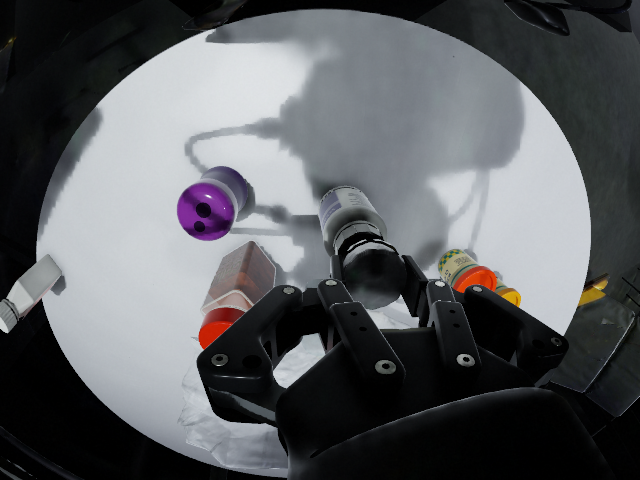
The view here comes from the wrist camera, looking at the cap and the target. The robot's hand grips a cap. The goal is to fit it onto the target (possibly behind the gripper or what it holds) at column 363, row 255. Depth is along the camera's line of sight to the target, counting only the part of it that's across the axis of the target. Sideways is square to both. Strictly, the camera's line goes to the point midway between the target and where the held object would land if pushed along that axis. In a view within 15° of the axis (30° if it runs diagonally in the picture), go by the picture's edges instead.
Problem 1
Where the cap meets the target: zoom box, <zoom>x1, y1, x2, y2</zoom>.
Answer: <zoom>280, 200, 410, 330</zoom>
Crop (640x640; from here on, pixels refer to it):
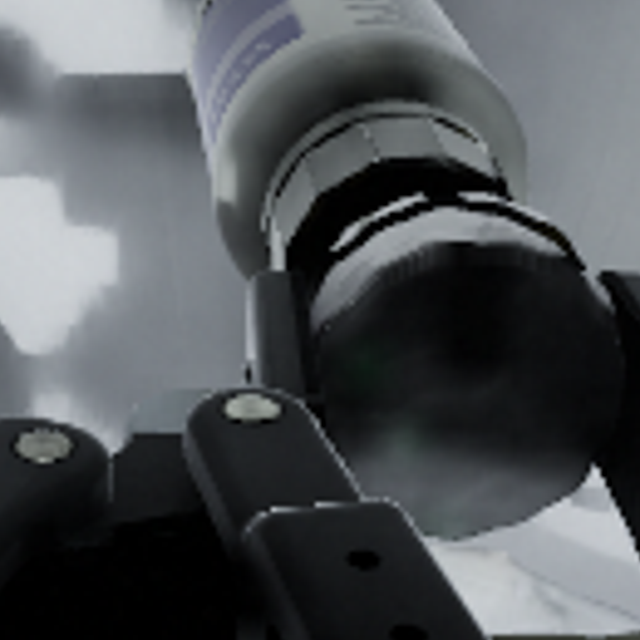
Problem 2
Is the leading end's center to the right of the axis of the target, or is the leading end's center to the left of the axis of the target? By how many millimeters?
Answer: 0.8 mm right
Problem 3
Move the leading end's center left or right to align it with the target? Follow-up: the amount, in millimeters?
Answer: 0.8 mm left
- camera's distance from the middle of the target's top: 17.9 cm
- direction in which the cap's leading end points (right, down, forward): [0.00, -0.29, 0.96]
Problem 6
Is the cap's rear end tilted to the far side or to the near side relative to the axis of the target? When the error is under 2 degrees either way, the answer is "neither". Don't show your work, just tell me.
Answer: near side
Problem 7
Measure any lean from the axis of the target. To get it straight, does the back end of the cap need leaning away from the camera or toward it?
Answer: Away from the camera
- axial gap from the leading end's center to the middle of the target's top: 13.1 mm
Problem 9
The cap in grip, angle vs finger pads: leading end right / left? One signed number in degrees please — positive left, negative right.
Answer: 1
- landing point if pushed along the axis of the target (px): [423, 291]
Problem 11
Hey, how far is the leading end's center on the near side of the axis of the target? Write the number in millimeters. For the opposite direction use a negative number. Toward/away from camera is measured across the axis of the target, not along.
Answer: -3.8
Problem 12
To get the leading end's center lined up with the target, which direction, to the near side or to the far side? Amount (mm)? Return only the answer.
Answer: 3.8 mm to the near side
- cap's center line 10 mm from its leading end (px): [461, 379]
